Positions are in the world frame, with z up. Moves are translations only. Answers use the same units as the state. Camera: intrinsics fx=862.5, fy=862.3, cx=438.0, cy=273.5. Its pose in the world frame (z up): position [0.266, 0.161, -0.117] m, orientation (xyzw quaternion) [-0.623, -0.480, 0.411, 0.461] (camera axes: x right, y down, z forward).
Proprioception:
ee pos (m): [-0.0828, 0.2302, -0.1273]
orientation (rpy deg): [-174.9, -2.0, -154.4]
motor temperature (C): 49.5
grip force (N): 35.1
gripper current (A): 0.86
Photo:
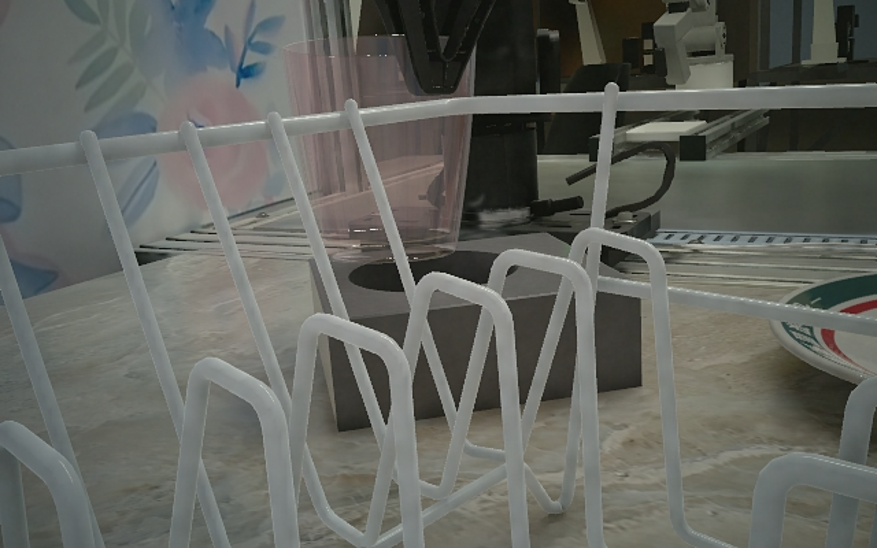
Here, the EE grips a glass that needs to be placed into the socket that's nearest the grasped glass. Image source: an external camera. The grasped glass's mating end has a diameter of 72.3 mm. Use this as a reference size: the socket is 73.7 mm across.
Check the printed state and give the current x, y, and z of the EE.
[-0.0828, 0.2302, -0.1273]

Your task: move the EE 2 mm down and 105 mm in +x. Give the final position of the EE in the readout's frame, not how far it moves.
[0.0222, 0.2302, -0.1293]

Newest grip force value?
35.1 N
